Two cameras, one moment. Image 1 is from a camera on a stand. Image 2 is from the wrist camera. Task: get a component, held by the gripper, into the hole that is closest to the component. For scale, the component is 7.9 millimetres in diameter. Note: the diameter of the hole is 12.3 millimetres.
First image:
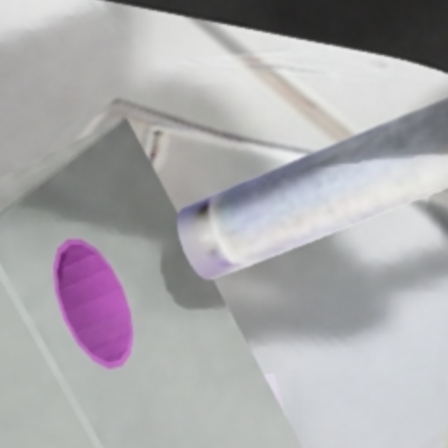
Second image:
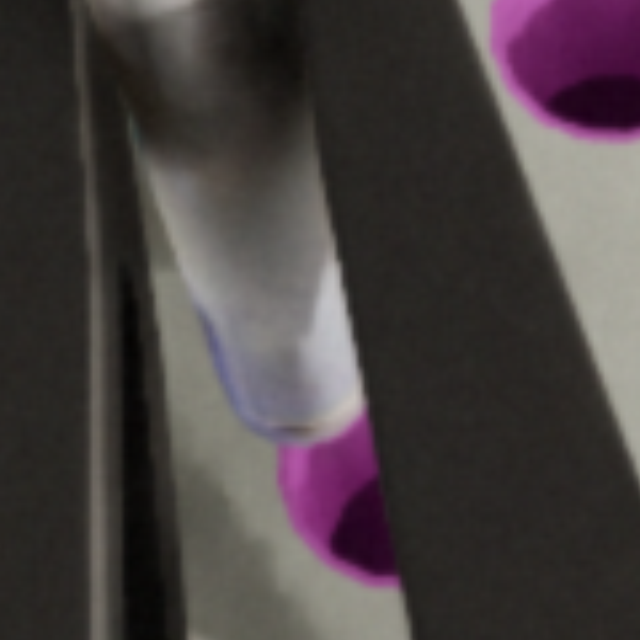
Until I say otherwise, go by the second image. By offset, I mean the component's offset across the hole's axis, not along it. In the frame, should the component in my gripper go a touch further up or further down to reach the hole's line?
down
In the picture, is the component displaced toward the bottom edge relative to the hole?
No
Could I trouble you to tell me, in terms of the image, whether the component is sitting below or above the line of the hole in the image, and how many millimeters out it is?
Above, 2.2 mm
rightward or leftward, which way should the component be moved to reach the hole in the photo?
rightward
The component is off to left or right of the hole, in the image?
Left
